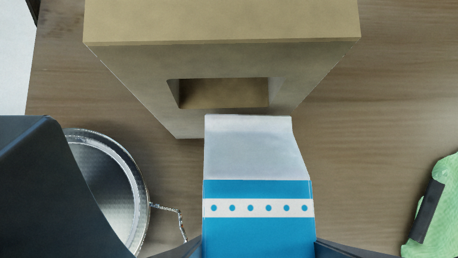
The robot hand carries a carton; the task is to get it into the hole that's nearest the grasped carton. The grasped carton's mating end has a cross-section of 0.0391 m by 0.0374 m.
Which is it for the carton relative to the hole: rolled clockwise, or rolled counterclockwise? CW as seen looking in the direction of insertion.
clockwise
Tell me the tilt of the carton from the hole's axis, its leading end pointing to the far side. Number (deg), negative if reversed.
5
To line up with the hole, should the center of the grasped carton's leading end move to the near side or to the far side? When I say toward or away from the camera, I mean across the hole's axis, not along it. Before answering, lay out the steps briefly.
Leading end at (248, 114), hole at (224, 95)
Gap along the axis ≈ 3.8 mm
Pushed straight in, it lands at (247, 106)
Its miss has a component of 11.5 px to the far side
Scale that way ≈ 0.67 px/mm
Offset = 11.5 / 0.67 = 17.2 mm
Final answer: near side
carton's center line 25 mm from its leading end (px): (249, 171)
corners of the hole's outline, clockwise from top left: (162, 79), (287, 76), (269, 107), (179, 109)
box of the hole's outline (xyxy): [162, 76, 287, 109]
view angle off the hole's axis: 73°
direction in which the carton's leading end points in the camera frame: [-0.01, -0.96, 0.26]
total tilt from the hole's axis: 5°
